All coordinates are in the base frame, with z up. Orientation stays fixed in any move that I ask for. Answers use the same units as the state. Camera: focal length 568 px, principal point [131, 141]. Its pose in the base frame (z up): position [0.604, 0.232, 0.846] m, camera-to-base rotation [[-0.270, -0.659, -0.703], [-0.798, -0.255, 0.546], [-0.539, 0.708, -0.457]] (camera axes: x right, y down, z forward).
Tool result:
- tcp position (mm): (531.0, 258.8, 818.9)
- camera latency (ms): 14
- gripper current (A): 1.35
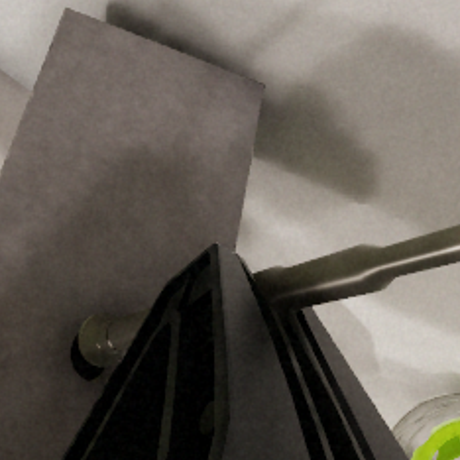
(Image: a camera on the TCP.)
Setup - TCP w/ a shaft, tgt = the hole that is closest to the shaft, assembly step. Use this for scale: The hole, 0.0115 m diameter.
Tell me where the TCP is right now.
(531.0, 258.8, 818.9)
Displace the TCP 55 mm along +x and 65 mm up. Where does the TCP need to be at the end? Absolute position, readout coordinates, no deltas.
(586.0, 258.8, 883.9)
